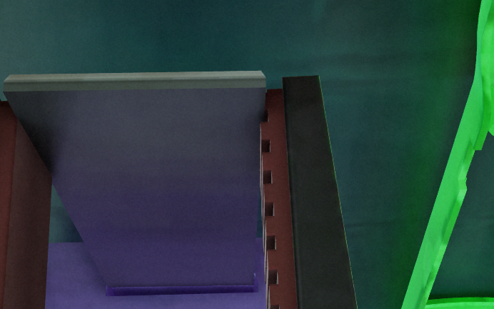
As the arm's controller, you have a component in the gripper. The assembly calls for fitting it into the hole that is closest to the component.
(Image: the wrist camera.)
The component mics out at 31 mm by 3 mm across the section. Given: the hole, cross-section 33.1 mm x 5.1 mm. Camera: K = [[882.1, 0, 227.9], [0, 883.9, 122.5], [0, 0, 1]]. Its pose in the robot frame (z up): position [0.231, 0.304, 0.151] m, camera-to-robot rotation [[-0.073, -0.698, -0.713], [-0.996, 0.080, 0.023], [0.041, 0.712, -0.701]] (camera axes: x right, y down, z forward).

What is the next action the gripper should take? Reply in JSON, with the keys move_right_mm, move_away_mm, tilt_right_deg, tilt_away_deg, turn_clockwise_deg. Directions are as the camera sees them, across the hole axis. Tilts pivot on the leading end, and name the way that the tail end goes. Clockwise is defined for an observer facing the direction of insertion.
{"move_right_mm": 0.2, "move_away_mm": 0.2, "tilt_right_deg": 2, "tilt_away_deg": 4, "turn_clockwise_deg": -1}
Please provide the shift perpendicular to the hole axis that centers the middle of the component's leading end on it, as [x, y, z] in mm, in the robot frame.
[0.0, -0.2, -0.2]
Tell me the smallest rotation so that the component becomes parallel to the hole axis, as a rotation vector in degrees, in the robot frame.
[1, 4, -1]
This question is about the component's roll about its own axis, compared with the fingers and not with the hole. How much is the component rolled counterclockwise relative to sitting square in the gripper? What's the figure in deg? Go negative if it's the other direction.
-1
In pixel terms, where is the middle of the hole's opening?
[182, 283]
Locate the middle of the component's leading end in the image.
[180, 279]
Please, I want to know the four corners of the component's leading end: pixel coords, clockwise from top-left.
[108, 273], [252, 271], [253, 285], [108, 287]
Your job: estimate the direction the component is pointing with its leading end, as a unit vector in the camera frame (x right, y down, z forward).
[0.01, 0.42, 0.91]
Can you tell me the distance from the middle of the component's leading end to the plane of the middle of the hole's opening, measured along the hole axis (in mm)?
3
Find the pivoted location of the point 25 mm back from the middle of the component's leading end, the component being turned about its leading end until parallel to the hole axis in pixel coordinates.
[175, 236]
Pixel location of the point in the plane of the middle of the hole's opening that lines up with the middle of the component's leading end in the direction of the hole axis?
[181, 283]
